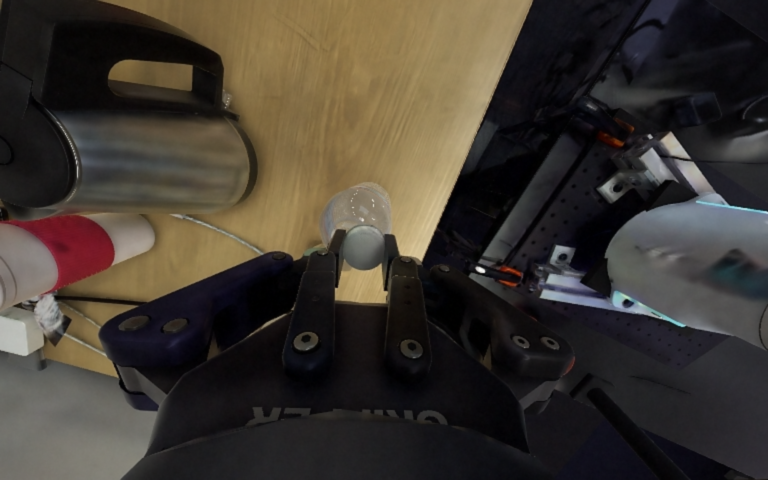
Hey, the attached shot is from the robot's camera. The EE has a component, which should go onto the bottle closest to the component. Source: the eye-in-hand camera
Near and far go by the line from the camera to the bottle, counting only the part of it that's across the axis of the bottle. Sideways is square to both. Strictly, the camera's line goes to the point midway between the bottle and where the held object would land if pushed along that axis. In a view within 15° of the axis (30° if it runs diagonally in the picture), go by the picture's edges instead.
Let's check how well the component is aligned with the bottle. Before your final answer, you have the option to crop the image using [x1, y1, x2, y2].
[310, 190, 440, 320]
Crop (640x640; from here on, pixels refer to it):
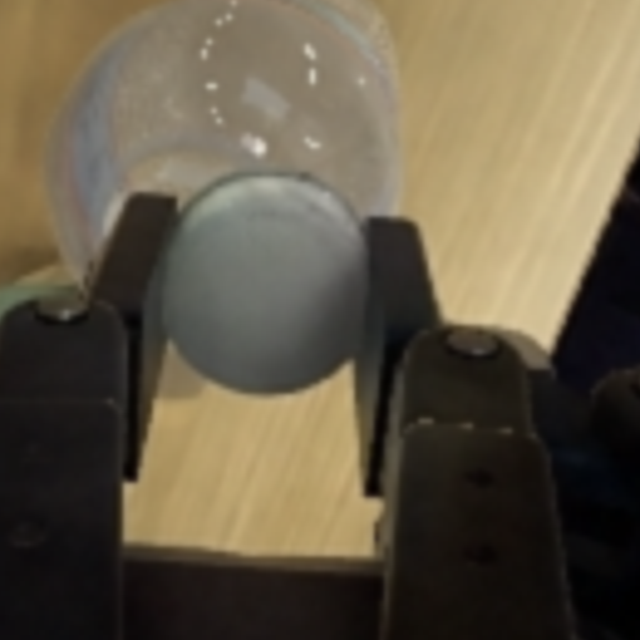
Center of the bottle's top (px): (179, 251)
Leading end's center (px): (268, 269)
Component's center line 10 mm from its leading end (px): (267, 294)
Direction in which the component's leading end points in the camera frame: [-0.07, -0.31, 0.95]
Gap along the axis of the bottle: 6.3 mm
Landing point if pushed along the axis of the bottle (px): (272, 255)
